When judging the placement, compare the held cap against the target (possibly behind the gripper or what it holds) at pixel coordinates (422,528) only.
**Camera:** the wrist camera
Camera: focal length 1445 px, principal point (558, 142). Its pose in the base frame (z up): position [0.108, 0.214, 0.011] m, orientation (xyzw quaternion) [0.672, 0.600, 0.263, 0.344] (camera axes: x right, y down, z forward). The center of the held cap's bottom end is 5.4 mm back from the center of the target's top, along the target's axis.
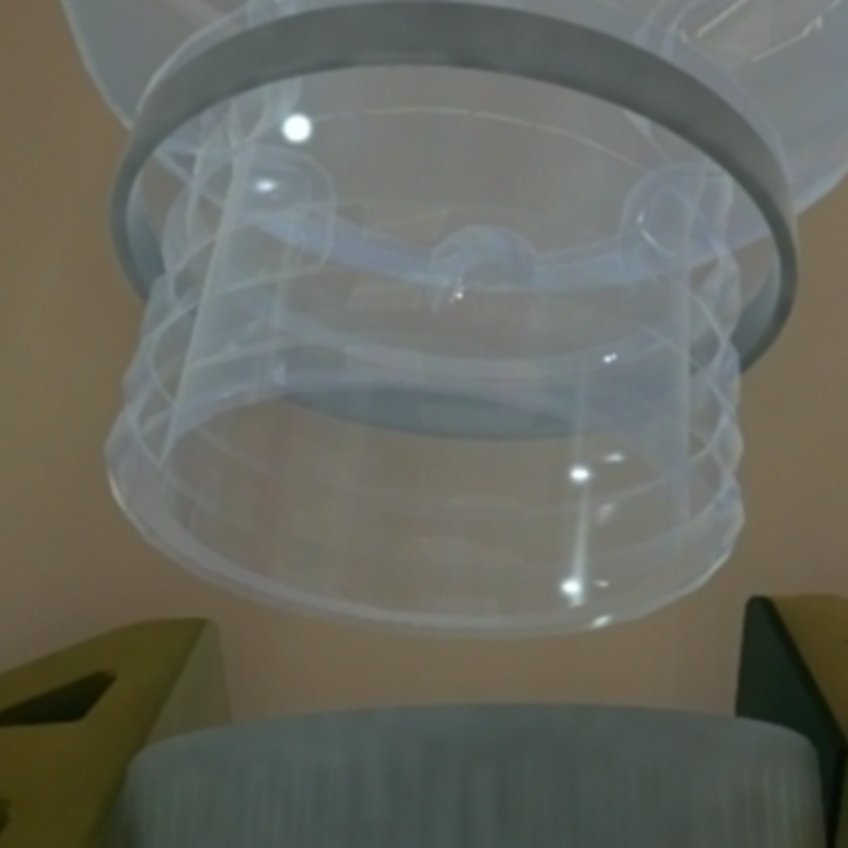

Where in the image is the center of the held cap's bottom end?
(476, 765)
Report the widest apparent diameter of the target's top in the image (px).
647
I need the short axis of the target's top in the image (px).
267
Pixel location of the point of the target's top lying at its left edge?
(100, 497)
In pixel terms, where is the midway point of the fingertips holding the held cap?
(476, 662)
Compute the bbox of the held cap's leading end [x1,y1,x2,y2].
[131, 702, 816, 807]
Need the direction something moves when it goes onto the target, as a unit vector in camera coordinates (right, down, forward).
[0.06, -0.78, 0.62]
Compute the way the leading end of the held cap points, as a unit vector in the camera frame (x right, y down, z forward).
[-0.03, -0.86, 0.52]
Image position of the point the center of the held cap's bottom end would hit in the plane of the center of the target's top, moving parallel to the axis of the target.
(486, 660)
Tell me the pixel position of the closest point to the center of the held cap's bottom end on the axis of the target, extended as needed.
(407, 648)
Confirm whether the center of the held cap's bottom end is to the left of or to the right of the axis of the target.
Right
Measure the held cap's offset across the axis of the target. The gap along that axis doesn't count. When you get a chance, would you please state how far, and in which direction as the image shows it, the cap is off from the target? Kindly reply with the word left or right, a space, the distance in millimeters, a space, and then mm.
right 3.8 mm
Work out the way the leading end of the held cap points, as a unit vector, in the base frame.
[-0.14, -0.07, -0.99]
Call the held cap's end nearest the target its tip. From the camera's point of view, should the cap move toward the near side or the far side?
Toward the near side.
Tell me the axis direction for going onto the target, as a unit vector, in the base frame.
[0.00, 0.00, -1.00]
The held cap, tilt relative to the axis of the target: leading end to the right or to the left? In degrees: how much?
6° left
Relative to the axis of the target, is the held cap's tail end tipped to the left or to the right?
Right
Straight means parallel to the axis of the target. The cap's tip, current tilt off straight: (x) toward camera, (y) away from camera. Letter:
x
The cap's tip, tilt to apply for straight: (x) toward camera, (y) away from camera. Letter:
y
